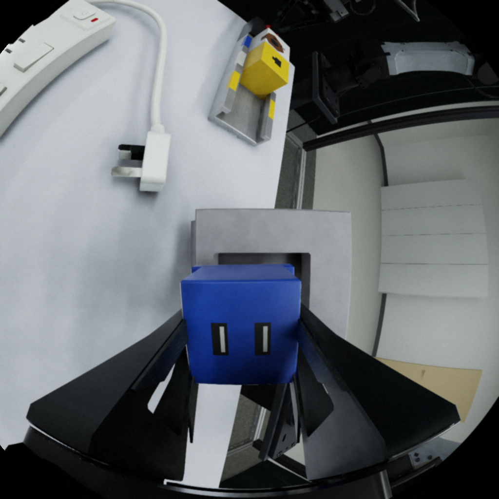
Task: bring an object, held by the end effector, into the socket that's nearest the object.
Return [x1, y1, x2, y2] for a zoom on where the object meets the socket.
[90, 180, 350, 440]
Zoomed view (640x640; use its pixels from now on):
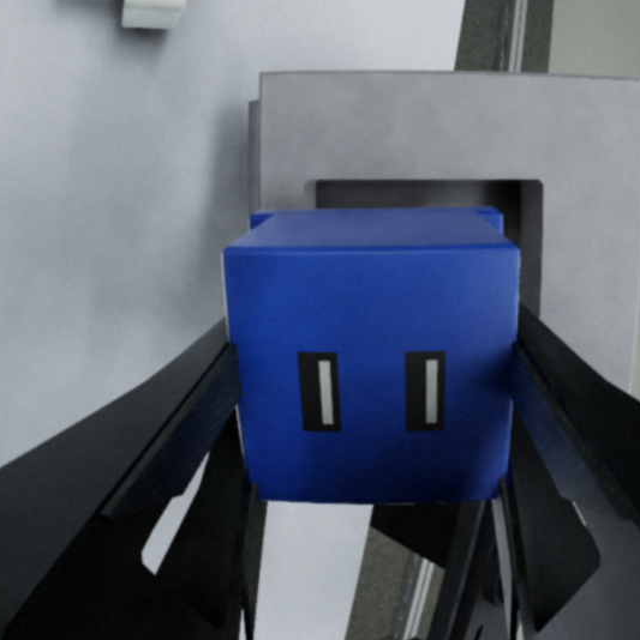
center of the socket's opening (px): (425,282)
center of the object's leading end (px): (377,306)
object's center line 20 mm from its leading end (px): (375,338)
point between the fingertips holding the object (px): (375,328)
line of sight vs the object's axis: 17.9 degrees
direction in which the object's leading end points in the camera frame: [-0.01, -0.06, 1.00]
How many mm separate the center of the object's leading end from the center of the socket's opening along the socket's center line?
Hard to tell from nearly end-on: about 0 to 6 mm. A look from the side would settle it.
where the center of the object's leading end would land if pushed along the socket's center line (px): (377,304)
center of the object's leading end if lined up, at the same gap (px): (425,284)
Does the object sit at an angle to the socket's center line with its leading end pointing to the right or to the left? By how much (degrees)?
0.2 degrees right
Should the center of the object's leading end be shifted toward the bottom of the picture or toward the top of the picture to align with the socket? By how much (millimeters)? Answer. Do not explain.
5.2 mm up
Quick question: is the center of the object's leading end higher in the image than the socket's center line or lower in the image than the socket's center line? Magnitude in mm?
5.2 mm lower
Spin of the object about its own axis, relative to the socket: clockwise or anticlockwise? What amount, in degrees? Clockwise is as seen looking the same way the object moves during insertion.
0.8 degrees anticlockwise
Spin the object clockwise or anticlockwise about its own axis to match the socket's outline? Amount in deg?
0.8 degrees clockwise
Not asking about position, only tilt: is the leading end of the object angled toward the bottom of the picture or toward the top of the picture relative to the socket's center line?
up
